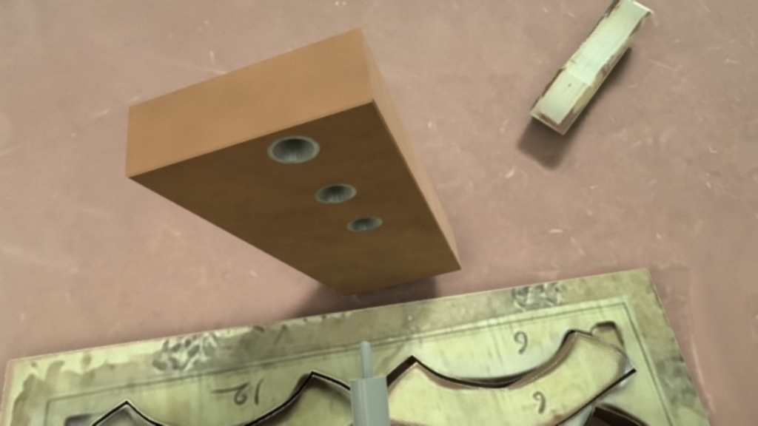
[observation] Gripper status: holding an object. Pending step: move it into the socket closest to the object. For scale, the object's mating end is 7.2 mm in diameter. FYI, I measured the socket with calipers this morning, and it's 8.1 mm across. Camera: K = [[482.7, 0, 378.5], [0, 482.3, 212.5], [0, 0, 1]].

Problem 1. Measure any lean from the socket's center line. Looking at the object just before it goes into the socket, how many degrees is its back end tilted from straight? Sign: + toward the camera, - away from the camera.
-9°
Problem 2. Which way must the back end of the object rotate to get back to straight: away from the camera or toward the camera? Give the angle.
Toward the camera, 9°
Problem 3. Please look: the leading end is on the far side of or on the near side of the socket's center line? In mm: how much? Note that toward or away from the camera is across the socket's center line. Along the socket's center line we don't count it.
2.0 mm to the near side
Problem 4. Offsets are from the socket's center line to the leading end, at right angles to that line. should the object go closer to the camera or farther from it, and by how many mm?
farther from the camera, 2.0 mm
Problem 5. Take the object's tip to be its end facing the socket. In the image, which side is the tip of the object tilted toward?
Right
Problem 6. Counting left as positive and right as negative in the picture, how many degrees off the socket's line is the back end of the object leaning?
3°
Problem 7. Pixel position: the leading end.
[364, 340]
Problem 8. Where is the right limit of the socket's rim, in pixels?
[352, 191]
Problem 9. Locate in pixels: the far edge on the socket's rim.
[336, 201]
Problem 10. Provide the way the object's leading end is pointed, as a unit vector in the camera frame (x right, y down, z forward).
[-0.09, -0.96, 0.25]
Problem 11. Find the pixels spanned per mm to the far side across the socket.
1.9
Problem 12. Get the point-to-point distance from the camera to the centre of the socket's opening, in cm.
11.3 cm
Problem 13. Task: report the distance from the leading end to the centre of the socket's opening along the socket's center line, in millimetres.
34.6
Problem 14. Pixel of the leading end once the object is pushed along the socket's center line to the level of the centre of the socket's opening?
[342, 189]
